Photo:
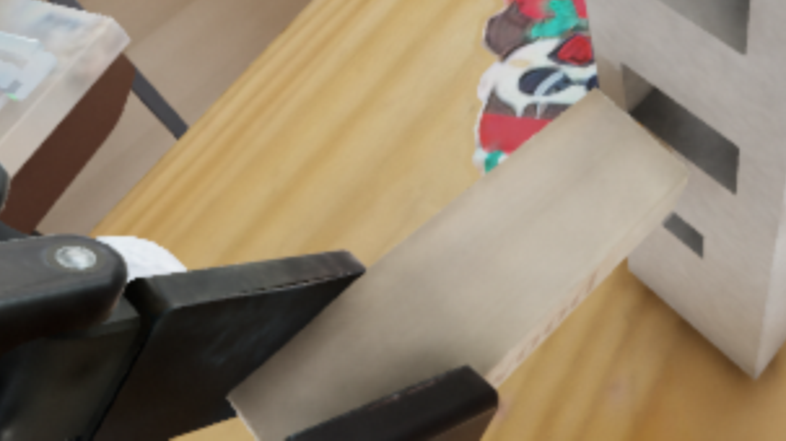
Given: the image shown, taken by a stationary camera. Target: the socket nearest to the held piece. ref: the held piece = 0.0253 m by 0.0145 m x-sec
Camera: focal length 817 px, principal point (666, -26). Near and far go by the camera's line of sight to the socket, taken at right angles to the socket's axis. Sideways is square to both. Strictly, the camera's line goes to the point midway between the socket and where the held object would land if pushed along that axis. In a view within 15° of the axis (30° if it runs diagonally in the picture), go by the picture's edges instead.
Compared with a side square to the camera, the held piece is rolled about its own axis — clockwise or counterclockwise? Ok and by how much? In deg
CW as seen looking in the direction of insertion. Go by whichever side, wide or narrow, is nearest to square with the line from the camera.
counterclockwise, 15 degrees
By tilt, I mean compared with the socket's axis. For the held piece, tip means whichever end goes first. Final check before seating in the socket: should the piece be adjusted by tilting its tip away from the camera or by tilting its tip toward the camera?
It should be adjusted by tilting its tip 9° toward the camera.
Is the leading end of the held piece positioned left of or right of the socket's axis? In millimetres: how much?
left, 3.5 mm
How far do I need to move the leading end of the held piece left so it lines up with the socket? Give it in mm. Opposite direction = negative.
-3.5
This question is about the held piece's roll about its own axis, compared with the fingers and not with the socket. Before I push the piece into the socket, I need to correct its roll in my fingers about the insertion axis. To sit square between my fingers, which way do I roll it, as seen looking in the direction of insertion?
Counterclockwise
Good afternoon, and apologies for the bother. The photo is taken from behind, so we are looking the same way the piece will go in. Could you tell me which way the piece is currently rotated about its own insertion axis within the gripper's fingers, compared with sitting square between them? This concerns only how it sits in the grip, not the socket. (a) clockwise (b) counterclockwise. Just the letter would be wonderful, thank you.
a
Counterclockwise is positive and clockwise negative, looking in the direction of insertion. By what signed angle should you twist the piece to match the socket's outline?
+9°
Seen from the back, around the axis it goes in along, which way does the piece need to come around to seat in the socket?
Counterclockwise
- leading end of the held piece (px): (636, 146)
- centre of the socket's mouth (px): (678, 128)
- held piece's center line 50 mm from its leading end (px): (428, 333)
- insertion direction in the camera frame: [0.66, -0.57, 0.49]
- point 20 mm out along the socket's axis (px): (609, 199)
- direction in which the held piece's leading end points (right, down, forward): [0.64, -0.47, 0.61]
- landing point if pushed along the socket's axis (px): (664, 118)
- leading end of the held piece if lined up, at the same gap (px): (650, 157)
